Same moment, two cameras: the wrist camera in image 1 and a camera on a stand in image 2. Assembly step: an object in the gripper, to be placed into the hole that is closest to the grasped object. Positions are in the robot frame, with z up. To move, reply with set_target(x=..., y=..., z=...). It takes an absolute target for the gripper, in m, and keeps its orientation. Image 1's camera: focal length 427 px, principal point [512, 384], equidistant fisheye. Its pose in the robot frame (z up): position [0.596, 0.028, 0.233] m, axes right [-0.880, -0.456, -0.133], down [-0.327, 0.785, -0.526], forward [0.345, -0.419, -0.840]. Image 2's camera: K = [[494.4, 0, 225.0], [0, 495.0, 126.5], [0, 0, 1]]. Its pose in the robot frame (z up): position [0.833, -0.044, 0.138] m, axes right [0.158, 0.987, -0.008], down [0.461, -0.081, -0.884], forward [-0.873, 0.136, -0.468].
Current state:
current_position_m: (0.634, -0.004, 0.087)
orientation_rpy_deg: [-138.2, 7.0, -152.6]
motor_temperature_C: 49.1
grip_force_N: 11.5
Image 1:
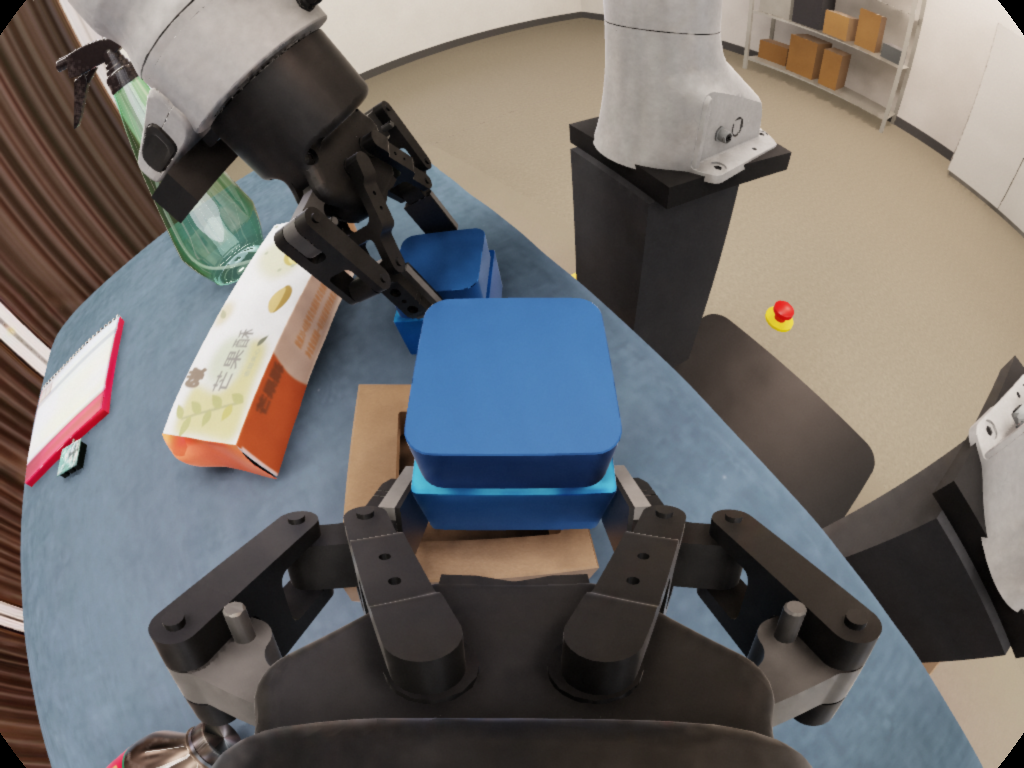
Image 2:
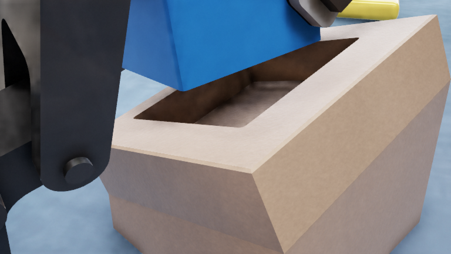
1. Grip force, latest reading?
11.5 N
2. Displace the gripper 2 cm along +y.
set_target(x=0.634, y=0.016, z=0.087)
